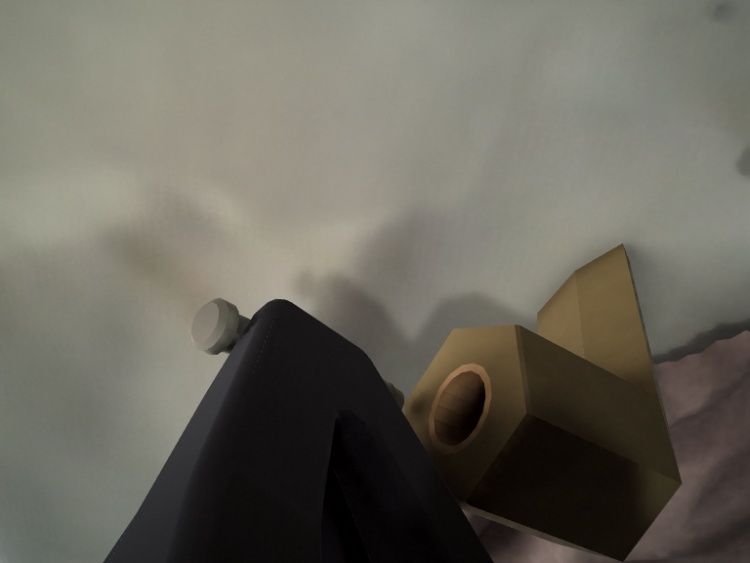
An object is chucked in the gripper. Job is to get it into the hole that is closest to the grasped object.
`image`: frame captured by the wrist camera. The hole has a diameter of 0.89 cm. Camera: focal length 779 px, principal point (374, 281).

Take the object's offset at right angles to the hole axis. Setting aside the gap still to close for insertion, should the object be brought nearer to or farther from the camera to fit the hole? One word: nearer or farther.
nearer

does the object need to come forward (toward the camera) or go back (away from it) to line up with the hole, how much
forward, 9.2 mm

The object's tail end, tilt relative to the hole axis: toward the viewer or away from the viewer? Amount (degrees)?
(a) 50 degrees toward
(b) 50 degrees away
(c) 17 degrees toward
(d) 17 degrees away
c

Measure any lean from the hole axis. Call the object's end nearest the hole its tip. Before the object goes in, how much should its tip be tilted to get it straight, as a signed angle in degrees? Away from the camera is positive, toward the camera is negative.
-17°
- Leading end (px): (393, 402)
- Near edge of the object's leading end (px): (404, 407)
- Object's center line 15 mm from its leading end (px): (308, 366)
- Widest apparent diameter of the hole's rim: 79 px
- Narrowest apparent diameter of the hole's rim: 45 px
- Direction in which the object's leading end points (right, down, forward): [0.64, 0.37, 0.67]
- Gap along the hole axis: 2.9 mm
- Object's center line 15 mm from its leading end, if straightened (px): (289, 358)
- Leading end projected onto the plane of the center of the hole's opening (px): (411, 410)
